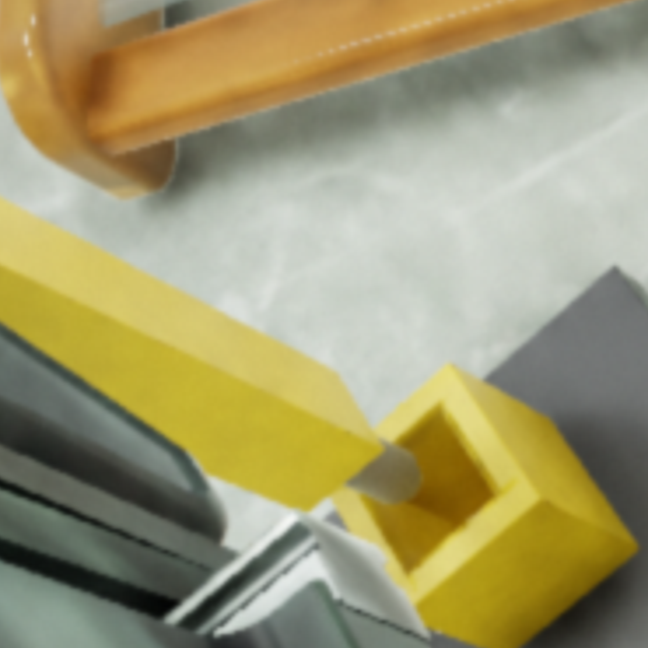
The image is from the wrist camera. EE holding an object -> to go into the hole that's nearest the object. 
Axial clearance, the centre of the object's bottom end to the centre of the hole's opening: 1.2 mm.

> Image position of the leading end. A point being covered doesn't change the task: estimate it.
(404, 481)
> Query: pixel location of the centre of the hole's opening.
(424, 487)
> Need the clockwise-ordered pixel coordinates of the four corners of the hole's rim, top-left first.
(353, 480), (440, 404), (499, 494), (408, 572)
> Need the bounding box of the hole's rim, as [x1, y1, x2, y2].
[353, 404, 499, 572]
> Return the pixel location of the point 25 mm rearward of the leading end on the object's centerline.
(309, 437)
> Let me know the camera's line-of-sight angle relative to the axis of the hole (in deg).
34.2°
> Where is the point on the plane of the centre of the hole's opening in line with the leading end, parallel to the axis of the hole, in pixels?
(409, 483)
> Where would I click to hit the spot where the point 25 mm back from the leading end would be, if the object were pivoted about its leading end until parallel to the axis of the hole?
(304, 433)
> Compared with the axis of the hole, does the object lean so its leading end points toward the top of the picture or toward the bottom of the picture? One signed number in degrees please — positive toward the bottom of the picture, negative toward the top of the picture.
-0.3
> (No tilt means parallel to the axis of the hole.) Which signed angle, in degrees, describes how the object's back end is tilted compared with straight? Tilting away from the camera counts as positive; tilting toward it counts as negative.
-2.3°
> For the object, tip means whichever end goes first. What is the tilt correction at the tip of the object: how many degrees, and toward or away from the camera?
2.3° toward the camera
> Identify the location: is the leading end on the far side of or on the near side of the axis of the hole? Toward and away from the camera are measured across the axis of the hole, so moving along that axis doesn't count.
Far side
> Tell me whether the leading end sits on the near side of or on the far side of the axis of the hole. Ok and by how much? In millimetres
Far side, 3 mm
